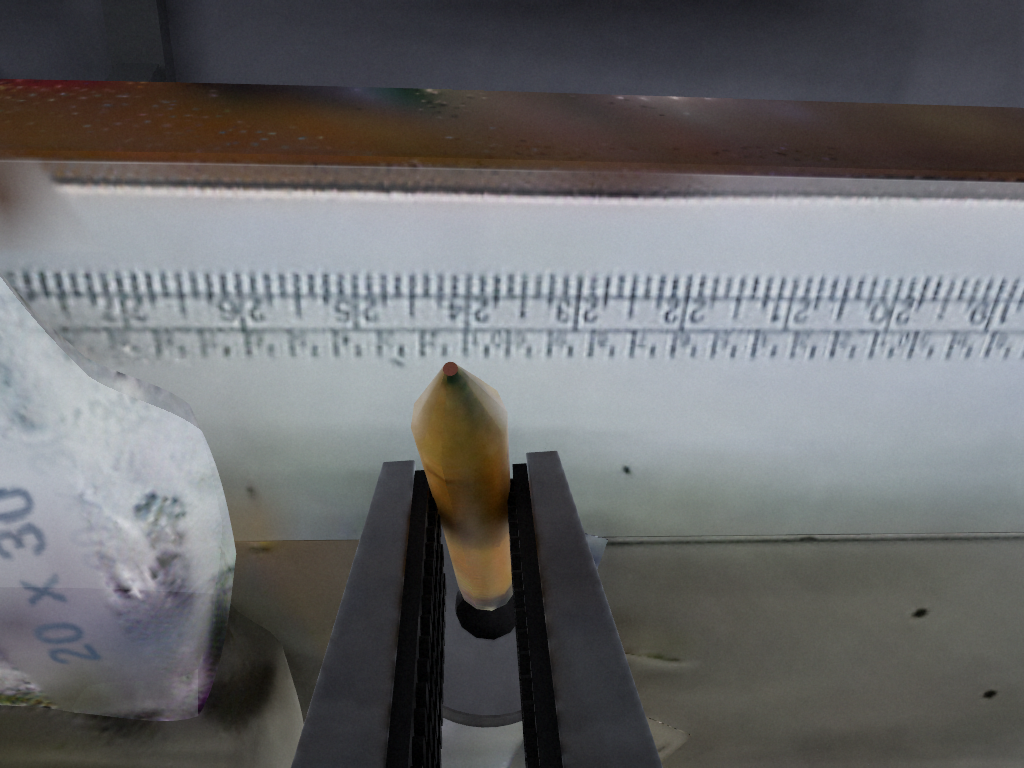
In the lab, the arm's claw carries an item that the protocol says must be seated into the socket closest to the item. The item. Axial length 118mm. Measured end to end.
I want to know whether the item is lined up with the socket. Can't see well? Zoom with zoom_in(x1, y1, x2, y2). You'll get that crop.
zoom_in(360, 510, 600, 750)
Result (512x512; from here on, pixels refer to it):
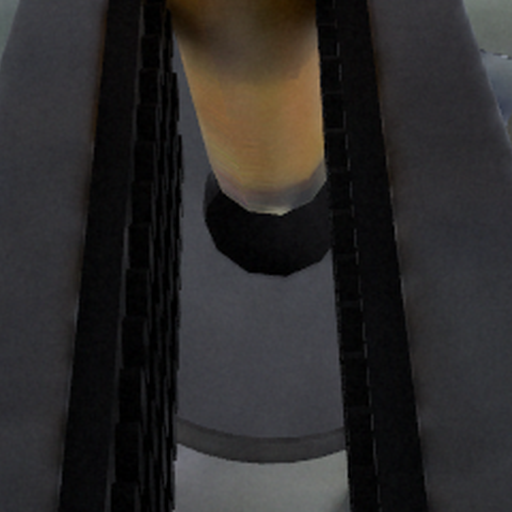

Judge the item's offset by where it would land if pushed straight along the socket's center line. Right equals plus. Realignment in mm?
1.1 mm

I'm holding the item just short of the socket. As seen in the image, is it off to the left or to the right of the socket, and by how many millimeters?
To the left, 1.1 mm

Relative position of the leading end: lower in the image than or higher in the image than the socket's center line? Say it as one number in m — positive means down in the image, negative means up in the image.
0.0027

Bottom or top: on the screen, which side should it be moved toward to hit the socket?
top

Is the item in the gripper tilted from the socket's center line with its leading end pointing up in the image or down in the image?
Up

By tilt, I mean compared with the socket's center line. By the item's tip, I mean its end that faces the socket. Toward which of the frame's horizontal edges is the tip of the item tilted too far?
Toward the top edge

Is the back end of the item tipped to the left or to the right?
left

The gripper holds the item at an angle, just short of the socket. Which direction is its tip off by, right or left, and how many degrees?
Right, 3 degrees
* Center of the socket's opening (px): (274, 203)
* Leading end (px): (272, 154)
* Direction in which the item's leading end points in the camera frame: [0.01, 0.35, 0.94]
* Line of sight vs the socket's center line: 12 deg
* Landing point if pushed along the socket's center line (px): (263, 228)
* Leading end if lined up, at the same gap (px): (284, 126)
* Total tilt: 5 deg
